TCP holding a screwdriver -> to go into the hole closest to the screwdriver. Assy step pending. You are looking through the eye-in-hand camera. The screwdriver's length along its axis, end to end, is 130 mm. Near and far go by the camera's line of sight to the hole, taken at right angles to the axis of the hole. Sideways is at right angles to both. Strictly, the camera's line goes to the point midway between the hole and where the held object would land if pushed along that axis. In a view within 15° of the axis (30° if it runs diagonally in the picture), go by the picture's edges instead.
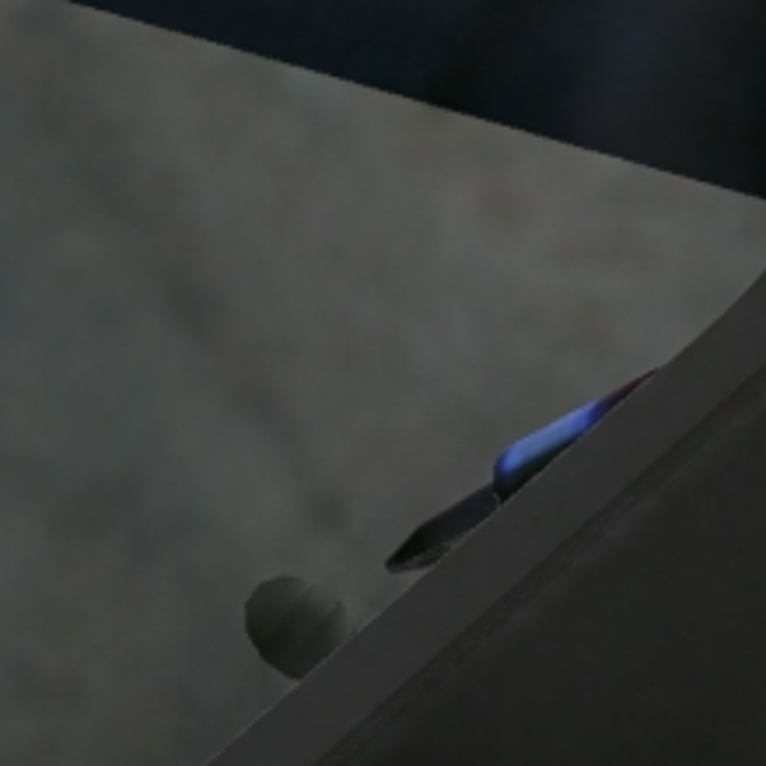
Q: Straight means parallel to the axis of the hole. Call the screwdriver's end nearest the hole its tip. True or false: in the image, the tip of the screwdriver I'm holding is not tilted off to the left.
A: False
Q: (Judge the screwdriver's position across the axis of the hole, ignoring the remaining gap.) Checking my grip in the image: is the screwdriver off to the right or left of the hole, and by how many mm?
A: Right, 1.3 mm
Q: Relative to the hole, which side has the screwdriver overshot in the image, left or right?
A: Right
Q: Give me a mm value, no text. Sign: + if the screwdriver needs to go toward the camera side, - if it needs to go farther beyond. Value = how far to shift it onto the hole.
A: 5.4
